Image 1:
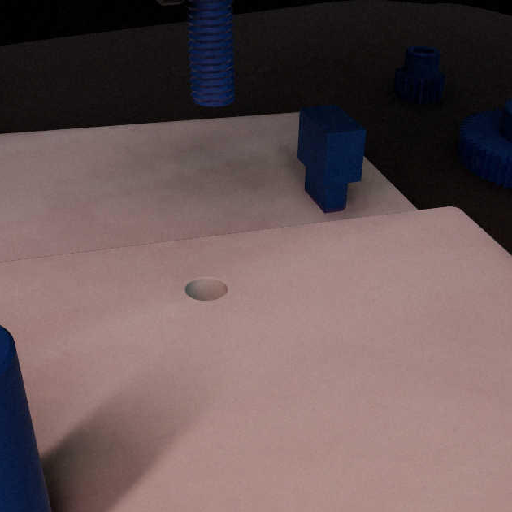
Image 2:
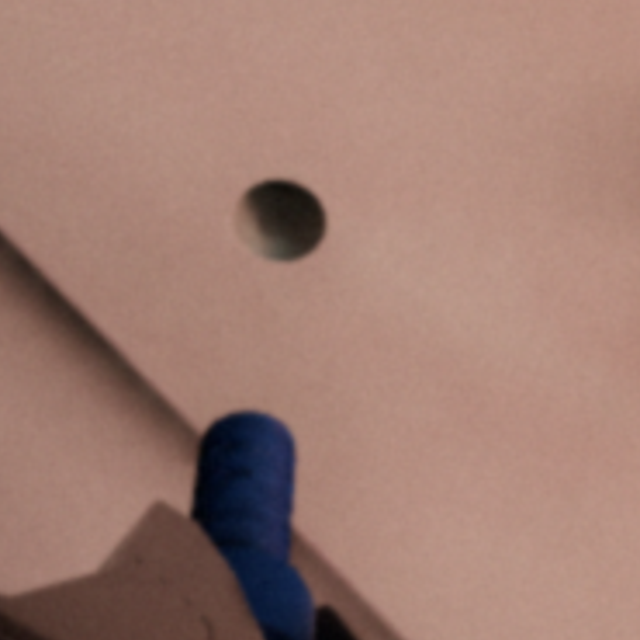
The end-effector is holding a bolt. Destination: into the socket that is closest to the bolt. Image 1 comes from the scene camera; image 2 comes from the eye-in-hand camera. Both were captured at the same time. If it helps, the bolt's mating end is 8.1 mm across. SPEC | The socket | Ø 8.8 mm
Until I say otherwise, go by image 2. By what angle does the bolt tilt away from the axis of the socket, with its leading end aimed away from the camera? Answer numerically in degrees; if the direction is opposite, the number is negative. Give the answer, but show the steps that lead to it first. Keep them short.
Leading end at [247, 450]
10 mm back along its center line: [240, 524]
If it were straight, that would be at [238, 522]
The difference has a component of 1.5 px further from the camera
At about 10.02 px/mm, that's 1.5 / 10.02 = 0.1 mm
Its rear end leans asin(0.1 / 10) = 1° that way, so its leading end points nearer to the camera
Answer: -1

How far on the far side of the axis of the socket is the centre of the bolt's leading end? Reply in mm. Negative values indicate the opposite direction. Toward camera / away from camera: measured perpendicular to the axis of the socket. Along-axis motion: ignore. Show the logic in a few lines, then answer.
Image 2: leading end at [247, 450], socket at [279, 222]
Image 1: leading end at [213, 98], socket at [206, 288]
Let g be the gap along the axis, d the offset away from image 2's camera, and s the offset to the right in image 2
s ≈ -0.3 mm
In image 2 it looks 19.0 mm out along the axis: 0.5 g + 0.87 d = 19.0
In image 1 it looks 34.8 mm out along the axis: 0.84 g + 0.3 d - 0.46 s = 34.8
Solving: g = 42.1 mm, d = -2.4 mm
Answer: -2.4
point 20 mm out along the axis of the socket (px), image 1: [204, 205]
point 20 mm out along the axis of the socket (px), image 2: [265, 331]
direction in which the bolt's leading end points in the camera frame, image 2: [0.04, -0.58, 0.81]
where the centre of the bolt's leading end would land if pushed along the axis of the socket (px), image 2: [279, 199]
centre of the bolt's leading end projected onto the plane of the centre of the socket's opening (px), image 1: [217, 291]
